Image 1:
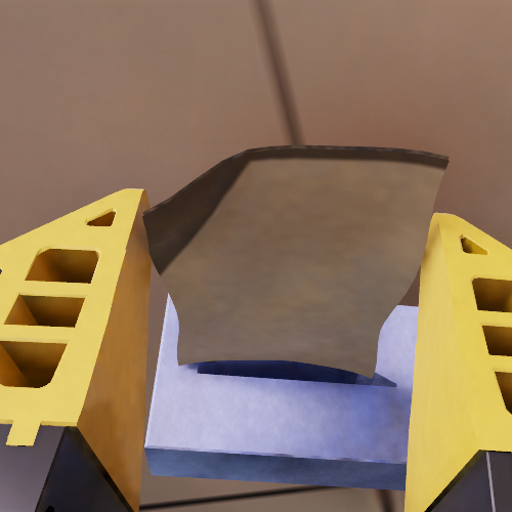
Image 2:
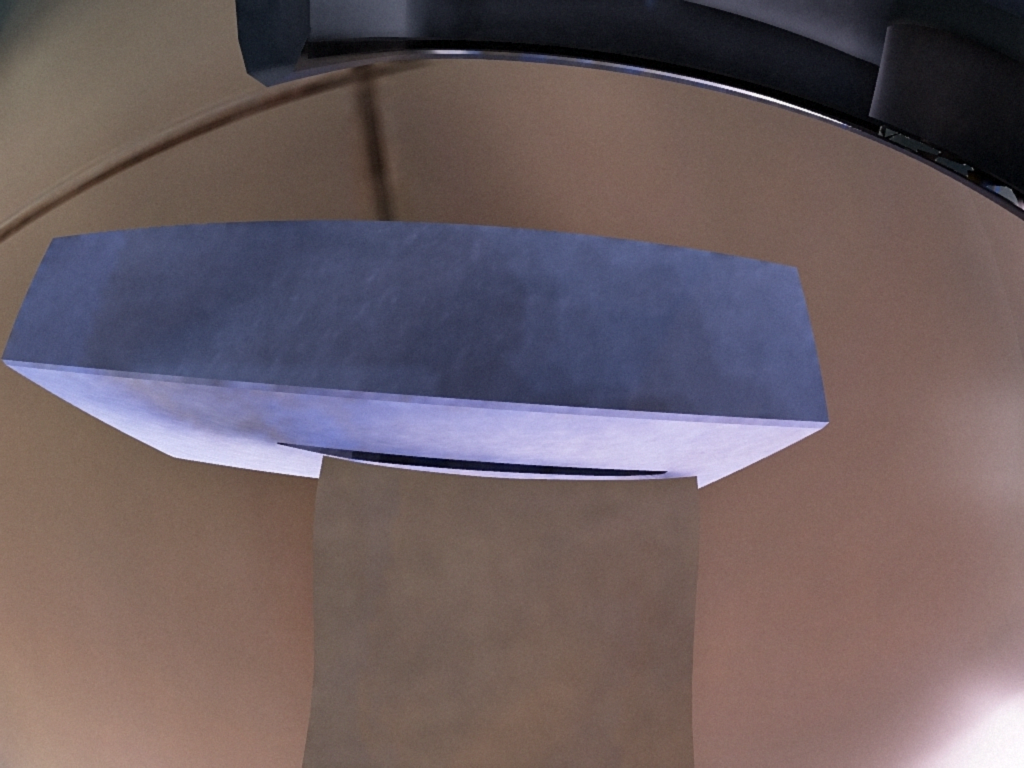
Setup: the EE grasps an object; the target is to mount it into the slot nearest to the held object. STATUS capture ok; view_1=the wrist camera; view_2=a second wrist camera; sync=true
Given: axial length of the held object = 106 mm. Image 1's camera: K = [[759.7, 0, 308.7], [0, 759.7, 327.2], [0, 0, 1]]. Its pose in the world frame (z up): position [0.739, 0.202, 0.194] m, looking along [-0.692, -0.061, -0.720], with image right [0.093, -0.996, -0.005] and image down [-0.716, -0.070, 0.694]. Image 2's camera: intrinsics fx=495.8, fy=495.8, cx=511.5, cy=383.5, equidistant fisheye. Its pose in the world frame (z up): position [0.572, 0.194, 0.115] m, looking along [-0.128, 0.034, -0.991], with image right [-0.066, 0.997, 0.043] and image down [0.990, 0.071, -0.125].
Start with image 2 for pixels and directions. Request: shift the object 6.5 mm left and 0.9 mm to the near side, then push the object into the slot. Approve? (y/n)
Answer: No. Swing the object's rear end 8 degrees to the far side, pivoting on its leading end. Then make that move, and push it straight in.
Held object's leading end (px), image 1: (276, 365)
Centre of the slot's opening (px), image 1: (298, 370)
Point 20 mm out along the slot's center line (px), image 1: (303, 335)
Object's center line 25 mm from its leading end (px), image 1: (281, 332)
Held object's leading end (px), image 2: (512, 471)
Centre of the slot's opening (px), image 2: (468, 465)
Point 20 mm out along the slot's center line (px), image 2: (459, 602)
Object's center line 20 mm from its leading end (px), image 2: (504, 606)
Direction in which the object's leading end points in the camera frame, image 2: [0.05, -0.86, 0.50]
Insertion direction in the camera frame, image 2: [0.05, -0.93, 0.37]
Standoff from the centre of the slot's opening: 0.2 mm
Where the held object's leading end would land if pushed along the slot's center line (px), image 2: (512, 469)
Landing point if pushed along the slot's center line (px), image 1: (276, 366)
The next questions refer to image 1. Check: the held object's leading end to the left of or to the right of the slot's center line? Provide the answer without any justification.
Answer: Left
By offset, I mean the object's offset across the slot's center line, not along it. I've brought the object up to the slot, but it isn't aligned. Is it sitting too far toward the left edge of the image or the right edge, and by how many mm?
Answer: The left edge, 6.6 mm
